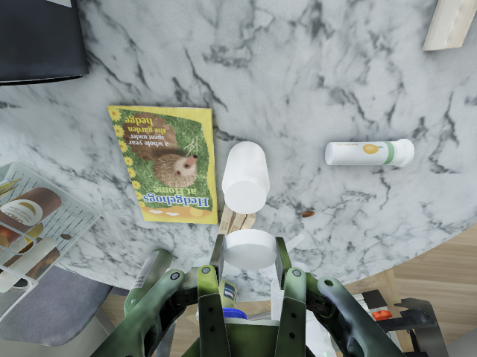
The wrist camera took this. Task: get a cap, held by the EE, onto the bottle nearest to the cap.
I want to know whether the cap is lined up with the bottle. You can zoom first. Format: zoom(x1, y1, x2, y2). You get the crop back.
zoom(190, 140, 330, 280)
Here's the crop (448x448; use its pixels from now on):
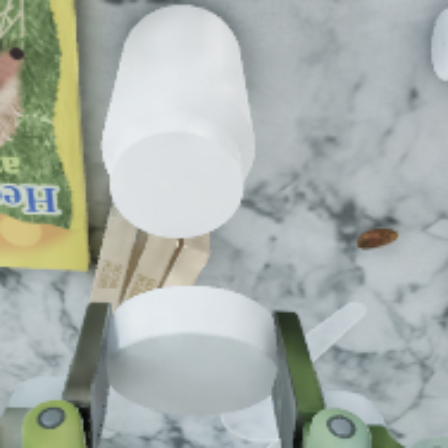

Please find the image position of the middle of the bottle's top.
(176, 188)

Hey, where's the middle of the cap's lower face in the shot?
(192, 333)

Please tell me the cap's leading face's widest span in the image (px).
169 px

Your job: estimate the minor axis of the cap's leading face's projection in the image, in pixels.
87 px

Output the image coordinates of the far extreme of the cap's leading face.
(190, 372)

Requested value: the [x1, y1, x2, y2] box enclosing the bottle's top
[109, 131, 243, 238]

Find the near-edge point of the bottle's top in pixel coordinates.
(176, 130)

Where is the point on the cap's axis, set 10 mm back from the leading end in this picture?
(192, 367)

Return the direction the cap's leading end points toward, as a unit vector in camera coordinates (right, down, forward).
[0.05, -0.66, 0.75]

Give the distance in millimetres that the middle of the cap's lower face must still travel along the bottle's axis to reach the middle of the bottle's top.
34 mm

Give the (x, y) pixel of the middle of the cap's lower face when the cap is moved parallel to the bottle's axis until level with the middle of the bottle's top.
(192, 249)

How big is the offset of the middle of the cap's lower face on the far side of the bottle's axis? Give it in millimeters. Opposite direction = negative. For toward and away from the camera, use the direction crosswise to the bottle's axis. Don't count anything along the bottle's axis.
+25

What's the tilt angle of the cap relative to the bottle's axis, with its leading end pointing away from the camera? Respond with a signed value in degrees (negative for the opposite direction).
-10

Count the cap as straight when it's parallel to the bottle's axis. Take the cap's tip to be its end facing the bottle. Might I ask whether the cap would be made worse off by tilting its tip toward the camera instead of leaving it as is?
Yes
